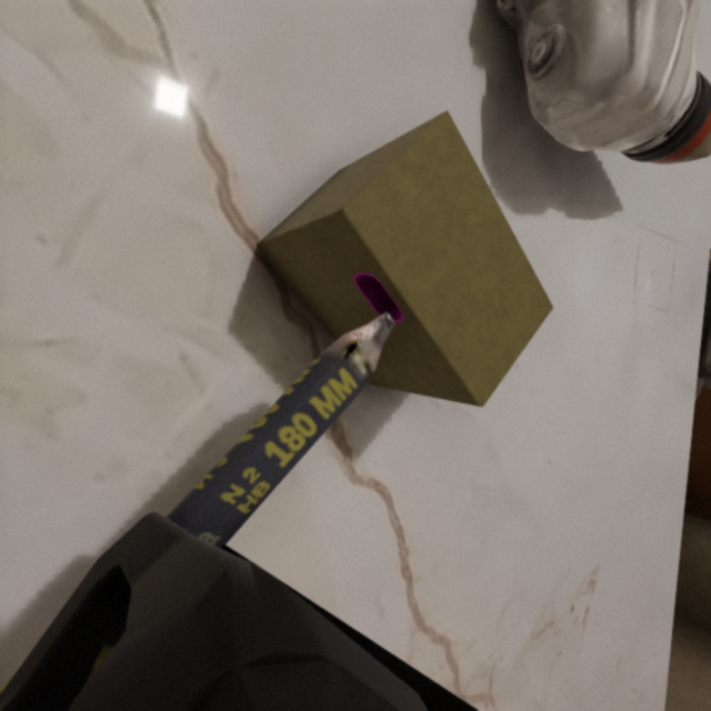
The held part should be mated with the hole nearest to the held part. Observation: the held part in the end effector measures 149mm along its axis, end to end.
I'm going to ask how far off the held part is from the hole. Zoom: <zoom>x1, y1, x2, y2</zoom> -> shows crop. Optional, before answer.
<zoom>220, 160, 540, 480</zoom>
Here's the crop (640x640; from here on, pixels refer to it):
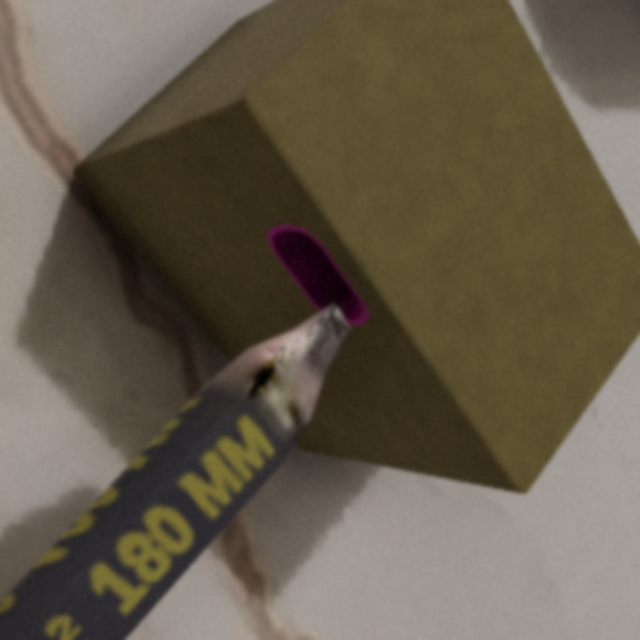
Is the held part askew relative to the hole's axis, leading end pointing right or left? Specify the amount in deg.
Right, 1.1°
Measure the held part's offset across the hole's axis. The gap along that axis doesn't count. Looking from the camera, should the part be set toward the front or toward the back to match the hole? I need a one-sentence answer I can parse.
It should be set toward the back.
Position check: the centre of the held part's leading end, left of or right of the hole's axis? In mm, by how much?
Right, 5.7 mm
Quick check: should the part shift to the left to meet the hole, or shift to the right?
It should shift to the left.
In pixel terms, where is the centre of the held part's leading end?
(341, 316)
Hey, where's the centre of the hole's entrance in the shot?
(317, 276)
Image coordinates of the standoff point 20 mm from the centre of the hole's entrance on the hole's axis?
(224, 379)
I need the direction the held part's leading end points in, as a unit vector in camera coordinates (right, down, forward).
[0.64, -0.70, 0.32]
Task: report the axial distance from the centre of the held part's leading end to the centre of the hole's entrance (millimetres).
6.7 mm
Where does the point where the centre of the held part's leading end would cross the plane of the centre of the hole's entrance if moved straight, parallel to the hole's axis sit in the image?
(372, 280)
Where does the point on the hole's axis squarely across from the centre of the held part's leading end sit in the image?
(287, 309)
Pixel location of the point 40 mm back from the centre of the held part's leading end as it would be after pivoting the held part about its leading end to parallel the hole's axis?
(126, 561)
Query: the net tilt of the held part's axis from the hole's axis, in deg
1.7°
